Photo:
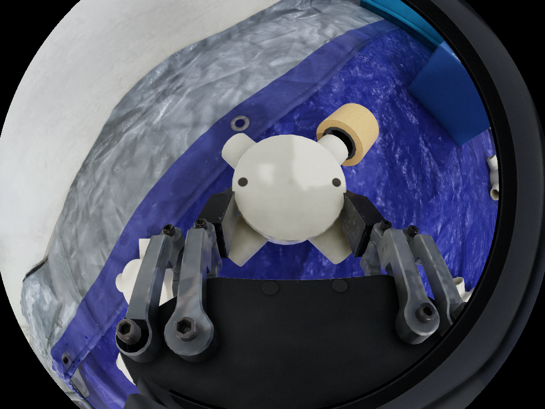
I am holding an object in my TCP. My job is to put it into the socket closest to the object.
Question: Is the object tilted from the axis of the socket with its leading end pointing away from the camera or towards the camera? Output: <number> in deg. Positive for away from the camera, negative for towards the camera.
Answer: -7
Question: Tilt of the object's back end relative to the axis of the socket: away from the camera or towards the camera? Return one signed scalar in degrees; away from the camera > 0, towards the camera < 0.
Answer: 7
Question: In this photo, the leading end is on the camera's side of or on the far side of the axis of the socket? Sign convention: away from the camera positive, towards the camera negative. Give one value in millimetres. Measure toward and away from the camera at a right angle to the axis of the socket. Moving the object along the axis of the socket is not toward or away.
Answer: -1.6
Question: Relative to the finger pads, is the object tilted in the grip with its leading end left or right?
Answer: right
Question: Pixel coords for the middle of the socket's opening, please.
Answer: [338, 144]
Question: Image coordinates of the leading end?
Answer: [335, 147]
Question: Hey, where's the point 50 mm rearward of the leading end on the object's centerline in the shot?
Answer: [292, 189]
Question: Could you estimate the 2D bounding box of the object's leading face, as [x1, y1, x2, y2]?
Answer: [322, 133, 348, 160]
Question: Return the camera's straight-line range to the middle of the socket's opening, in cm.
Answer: 16.0 cm
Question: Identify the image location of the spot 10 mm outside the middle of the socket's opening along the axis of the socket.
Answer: [332, 150]
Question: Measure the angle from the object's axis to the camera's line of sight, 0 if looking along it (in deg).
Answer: 53°
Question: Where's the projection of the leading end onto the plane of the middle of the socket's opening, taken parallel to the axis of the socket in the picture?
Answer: [339, 142]
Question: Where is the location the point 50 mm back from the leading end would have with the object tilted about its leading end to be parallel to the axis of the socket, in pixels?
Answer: [295, 188]
